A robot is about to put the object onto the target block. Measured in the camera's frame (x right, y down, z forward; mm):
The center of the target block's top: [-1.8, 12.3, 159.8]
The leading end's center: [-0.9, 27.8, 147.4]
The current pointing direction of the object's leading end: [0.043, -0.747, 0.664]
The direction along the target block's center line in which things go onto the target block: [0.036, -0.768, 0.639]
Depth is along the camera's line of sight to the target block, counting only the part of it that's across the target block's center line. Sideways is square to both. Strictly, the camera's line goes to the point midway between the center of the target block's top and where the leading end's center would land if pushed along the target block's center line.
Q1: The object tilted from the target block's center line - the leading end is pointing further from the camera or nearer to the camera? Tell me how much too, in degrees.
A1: further, 2 deg

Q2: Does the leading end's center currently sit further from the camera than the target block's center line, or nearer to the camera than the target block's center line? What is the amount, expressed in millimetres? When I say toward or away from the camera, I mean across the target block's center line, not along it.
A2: 0 mm

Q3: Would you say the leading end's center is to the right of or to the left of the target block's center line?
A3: right

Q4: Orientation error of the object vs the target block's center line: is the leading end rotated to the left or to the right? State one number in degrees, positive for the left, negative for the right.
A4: 0
